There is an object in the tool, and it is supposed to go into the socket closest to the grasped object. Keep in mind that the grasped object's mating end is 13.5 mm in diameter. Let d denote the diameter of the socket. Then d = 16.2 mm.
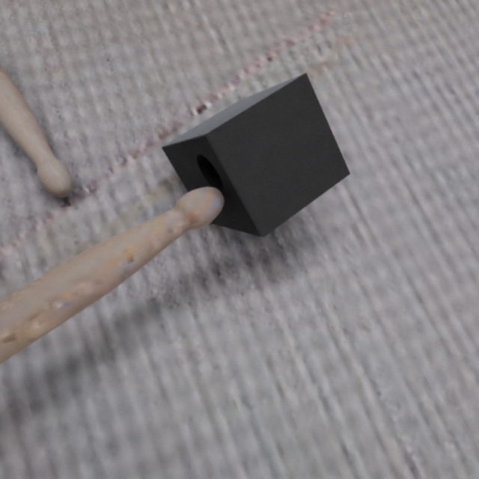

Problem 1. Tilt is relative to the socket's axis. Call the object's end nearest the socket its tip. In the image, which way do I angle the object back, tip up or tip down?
Tip up

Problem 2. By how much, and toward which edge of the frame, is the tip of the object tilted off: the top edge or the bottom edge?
2° toward the bottom edge

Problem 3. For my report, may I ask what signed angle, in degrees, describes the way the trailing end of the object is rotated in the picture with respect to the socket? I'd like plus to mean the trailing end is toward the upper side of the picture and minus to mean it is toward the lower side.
+2°

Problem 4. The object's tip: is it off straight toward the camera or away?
Away, by 7°.

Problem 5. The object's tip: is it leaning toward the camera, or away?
away

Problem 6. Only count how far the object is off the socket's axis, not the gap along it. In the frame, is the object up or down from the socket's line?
It's down from the line in the frame.

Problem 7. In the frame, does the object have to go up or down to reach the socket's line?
It has to go up in the frame.
